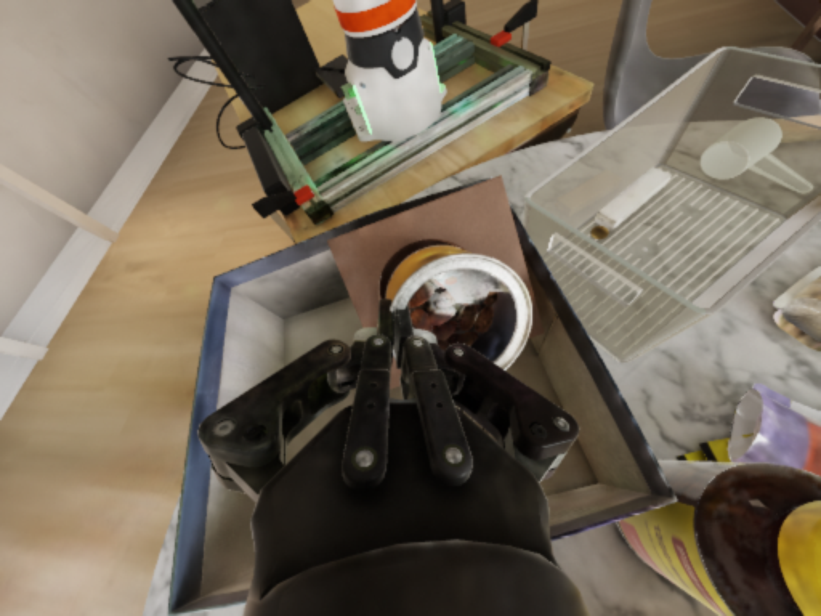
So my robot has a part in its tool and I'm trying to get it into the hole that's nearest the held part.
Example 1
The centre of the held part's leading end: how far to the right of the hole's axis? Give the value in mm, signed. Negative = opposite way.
5
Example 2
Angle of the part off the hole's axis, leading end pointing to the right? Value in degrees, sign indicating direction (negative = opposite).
-5
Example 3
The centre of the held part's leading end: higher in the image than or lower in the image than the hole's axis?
lower
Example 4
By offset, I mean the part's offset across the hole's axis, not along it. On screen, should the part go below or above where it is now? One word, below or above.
above
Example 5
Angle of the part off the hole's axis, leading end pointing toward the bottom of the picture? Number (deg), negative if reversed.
-6
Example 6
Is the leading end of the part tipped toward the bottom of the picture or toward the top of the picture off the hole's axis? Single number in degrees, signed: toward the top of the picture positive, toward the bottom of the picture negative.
6
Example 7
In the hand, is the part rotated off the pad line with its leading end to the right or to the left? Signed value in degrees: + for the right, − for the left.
-1
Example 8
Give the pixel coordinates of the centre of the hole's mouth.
x=432, y=293
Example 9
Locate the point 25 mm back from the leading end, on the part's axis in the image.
x=448, y=309
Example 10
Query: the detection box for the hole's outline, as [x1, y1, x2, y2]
[378, 239, 485, 344]
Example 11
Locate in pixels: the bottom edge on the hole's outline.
x=431, y=344
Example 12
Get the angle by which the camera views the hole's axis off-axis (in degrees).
12
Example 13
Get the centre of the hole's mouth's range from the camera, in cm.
23.3 cm
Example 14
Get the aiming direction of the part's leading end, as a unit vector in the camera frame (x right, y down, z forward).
[-0.14, -0.31, 0.94]
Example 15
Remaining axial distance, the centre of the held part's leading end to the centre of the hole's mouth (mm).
Can't tell exactly from nearly end-on: probably 0 to 16 mm. A side view would settle it.
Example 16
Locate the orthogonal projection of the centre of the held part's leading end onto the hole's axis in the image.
x=433, y=294
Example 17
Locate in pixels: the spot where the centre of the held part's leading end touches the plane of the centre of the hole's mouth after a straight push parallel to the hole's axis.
x=438, y=298
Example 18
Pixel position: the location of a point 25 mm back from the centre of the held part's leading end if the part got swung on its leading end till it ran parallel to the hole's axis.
x=445, y=305
